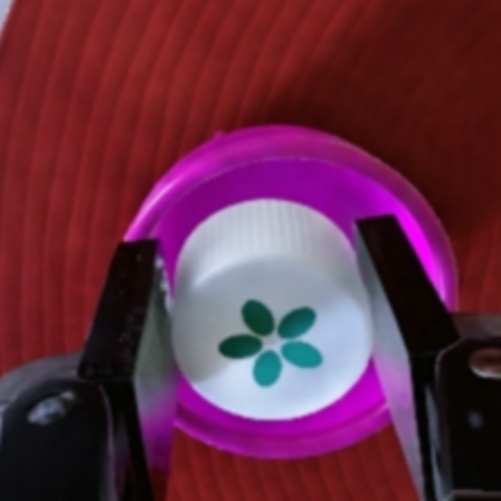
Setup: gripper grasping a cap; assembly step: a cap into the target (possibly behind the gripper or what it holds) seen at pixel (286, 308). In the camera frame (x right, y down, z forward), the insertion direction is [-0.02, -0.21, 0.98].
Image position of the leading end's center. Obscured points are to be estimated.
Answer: [266, 277]

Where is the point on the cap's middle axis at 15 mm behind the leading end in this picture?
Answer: [272, 338]

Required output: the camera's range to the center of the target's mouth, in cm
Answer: 15.1 cm

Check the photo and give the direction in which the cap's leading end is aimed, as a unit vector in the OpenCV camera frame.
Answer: [0.03, -0.33, 0.94]

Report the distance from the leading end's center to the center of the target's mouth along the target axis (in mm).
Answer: 4.8 mm

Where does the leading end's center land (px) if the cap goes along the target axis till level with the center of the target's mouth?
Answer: [263, 263]

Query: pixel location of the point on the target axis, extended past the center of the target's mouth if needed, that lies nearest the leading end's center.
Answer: [289, 323]

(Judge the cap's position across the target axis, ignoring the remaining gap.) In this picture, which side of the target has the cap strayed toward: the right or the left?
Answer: It has strayed toward the left.

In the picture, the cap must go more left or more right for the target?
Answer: More right

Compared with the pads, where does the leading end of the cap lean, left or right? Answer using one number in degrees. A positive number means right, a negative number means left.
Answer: 0

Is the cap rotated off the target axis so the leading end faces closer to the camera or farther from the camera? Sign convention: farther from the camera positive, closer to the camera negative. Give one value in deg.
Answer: -6

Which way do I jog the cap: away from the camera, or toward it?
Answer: away

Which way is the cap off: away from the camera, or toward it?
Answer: toward

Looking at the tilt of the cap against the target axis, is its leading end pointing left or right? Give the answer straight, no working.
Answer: right
